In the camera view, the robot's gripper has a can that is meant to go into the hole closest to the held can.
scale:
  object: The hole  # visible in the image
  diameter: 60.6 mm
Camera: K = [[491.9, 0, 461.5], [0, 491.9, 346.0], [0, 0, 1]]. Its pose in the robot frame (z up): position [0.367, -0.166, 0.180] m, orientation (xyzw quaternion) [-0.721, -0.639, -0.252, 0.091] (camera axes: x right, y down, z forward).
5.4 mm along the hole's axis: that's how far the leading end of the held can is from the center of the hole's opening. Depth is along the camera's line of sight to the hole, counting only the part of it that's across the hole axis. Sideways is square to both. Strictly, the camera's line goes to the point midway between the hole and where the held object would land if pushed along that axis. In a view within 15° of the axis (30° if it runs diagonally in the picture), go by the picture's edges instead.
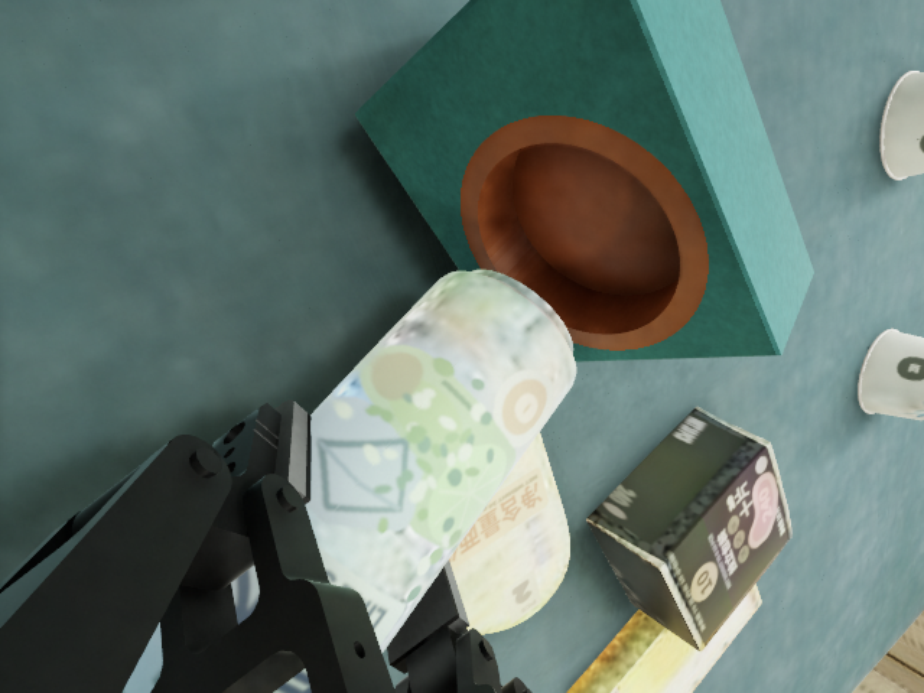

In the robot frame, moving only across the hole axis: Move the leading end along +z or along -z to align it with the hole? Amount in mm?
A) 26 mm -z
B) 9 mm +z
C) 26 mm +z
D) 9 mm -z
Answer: C
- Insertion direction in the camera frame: [0.58, -0.66, 0.48]
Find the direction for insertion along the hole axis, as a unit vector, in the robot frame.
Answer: [-0.48, 0.84, -0.26]
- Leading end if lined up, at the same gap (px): [558, 261]
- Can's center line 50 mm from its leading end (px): [420, 437]
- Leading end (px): [516, 319]
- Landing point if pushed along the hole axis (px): [524, 309]
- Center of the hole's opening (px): [568, 250]
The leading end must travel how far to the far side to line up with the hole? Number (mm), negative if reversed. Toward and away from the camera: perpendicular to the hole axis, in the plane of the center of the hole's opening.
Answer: -33
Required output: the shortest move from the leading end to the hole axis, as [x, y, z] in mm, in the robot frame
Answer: [-20.2, -3.4, 26.1]
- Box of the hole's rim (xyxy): [477, 143, 679, 333]
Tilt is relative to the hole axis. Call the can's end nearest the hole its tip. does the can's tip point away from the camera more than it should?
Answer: no
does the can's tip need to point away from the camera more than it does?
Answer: yes
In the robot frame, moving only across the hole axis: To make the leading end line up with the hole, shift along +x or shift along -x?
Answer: -x
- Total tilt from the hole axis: 9°
